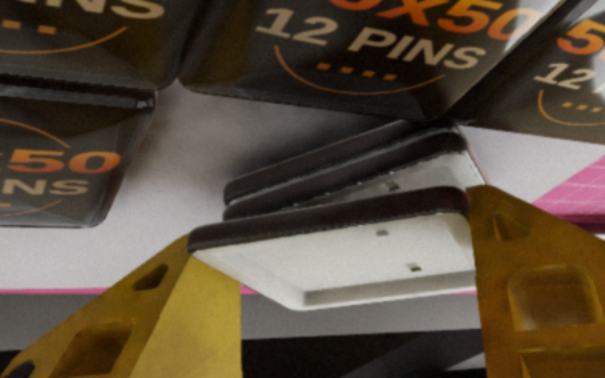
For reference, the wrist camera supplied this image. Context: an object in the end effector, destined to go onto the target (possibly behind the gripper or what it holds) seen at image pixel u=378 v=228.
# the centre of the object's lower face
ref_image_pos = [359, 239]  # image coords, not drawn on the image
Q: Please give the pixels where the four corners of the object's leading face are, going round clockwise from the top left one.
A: [194, 218], [452, 175], [496, 256], [296, 283]
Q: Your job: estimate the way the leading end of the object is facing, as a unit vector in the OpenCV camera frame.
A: [-0.03, -0.84, 0.55]
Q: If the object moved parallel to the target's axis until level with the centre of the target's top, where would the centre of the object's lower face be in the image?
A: [355, 215]
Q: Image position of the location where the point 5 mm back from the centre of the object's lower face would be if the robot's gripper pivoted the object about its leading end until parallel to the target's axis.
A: [364, 264]
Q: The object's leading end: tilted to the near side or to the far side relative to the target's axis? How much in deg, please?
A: 1° to the near side
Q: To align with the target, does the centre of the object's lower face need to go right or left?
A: Right
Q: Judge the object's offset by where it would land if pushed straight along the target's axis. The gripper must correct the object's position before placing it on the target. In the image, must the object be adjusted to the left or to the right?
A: To the right
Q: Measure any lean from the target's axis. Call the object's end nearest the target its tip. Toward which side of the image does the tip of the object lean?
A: Right
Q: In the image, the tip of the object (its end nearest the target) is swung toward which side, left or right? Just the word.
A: right
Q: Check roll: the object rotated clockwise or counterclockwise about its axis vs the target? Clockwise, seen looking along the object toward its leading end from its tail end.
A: Clockwise
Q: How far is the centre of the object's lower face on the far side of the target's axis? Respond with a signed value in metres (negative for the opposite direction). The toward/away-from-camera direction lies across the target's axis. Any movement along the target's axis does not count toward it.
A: -0.010
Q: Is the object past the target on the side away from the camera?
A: No
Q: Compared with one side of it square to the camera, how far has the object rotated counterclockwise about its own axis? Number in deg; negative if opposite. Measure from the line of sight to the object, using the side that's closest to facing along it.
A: 17
